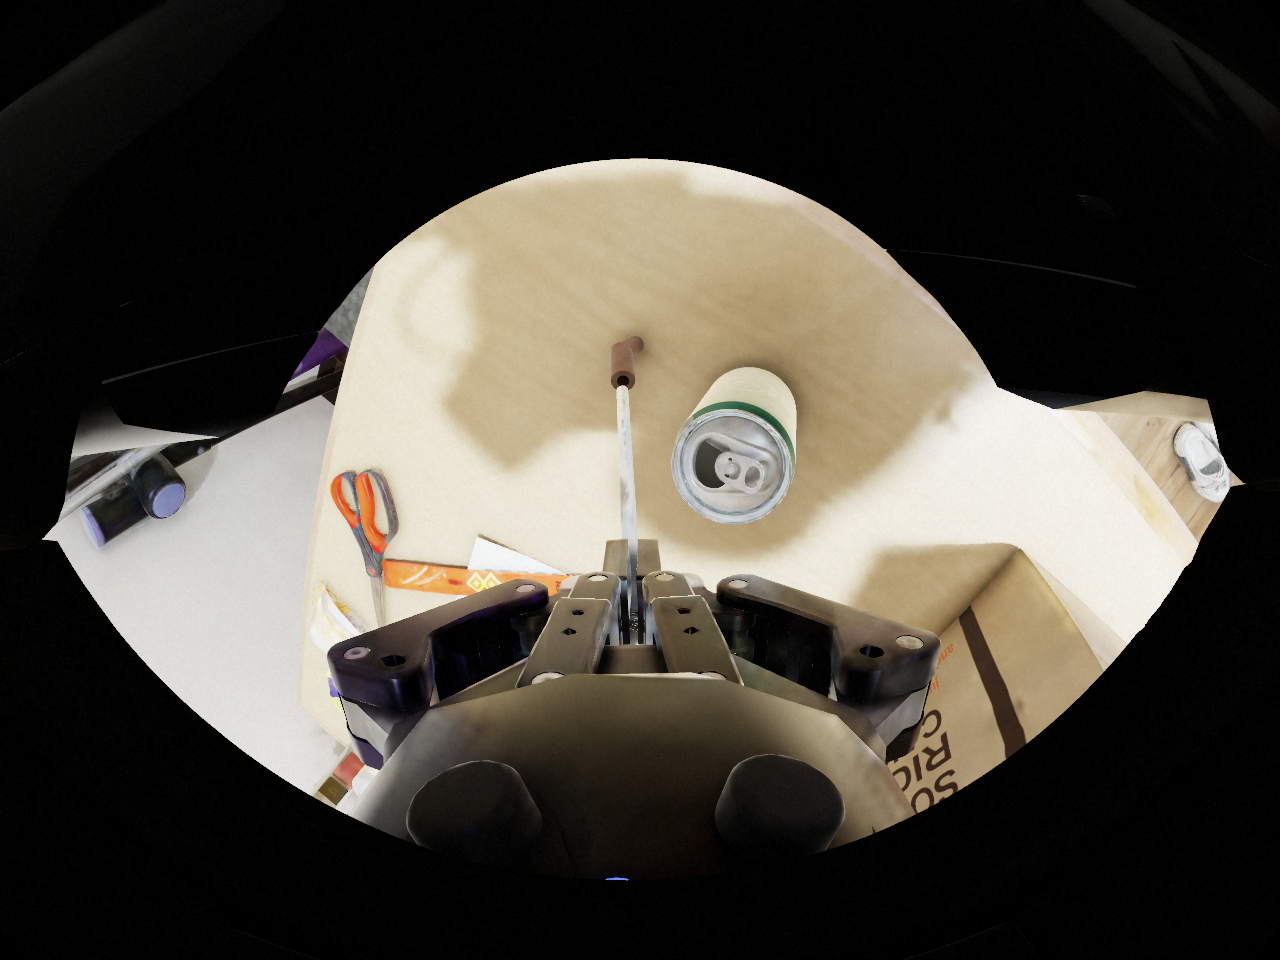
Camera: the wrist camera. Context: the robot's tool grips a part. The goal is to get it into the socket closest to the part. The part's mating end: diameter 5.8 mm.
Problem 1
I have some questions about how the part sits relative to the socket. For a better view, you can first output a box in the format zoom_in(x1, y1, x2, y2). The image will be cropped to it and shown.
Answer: zoom_in(570, 340, 670, 440)
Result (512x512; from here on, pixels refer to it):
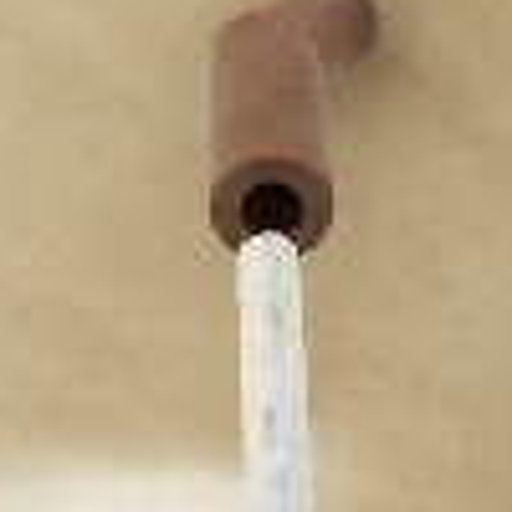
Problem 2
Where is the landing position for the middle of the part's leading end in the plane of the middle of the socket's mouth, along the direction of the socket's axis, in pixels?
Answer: (264, 193)
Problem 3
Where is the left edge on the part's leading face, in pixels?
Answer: (238, 260)
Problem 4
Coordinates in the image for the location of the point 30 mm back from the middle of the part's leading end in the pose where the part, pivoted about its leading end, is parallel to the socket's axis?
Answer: (278, 425)
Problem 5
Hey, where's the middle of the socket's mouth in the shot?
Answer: (272, 210)
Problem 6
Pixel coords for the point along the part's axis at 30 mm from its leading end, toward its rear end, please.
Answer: (275, 426)
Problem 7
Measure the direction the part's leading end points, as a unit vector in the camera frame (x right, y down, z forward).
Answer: [-0.05, -0.64, 0.77]
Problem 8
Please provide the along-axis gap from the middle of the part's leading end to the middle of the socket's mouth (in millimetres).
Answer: 14 mm
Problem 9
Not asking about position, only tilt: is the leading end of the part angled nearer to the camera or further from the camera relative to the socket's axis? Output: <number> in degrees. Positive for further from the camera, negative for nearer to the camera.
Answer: 0
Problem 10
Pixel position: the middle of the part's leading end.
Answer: (268, 258)
